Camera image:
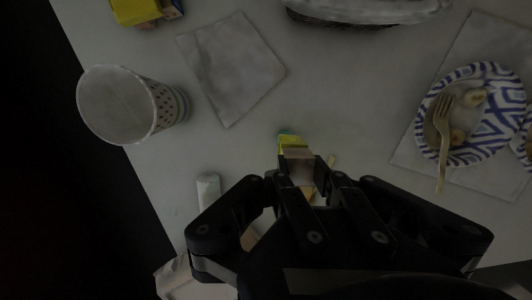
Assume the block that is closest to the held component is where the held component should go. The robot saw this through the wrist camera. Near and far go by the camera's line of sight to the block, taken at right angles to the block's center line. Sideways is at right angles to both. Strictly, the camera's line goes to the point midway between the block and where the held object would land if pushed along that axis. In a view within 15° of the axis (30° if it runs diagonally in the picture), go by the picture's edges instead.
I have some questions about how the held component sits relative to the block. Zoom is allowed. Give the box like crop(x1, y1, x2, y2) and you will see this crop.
crop(220, 100, 320, 200)
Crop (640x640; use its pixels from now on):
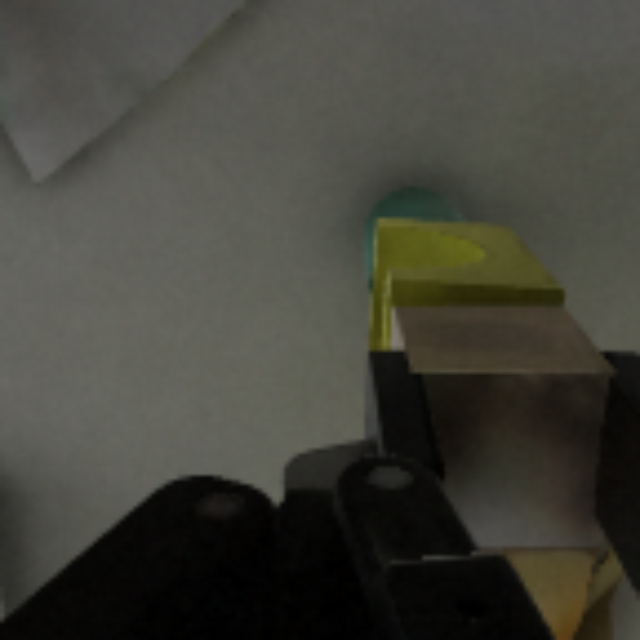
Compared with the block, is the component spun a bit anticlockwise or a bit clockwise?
anticlockwise
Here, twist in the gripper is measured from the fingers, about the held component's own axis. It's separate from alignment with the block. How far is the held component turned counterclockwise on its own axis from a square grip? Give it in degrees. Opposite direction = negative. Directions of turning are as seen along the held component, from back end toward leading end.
0
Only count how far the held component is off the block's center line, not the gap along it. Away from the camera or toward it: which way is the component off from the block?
away
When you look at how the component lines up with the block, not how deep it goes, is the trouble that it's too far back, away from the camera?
Yes
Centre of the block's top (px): (469, 368)
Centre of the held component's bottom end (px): (473, 385)
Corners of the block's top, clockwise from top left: (388, 278), (566, 288), (546, 454), (376, 443)
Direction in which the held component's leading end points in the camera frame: [-0.02, -0.33, 0.94]
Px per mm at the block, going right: 5.9
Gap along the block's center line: 5 mm
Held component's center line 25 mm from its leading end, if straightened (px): (494, 440)
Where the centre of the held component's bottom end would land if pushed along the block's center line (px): (470, 376)
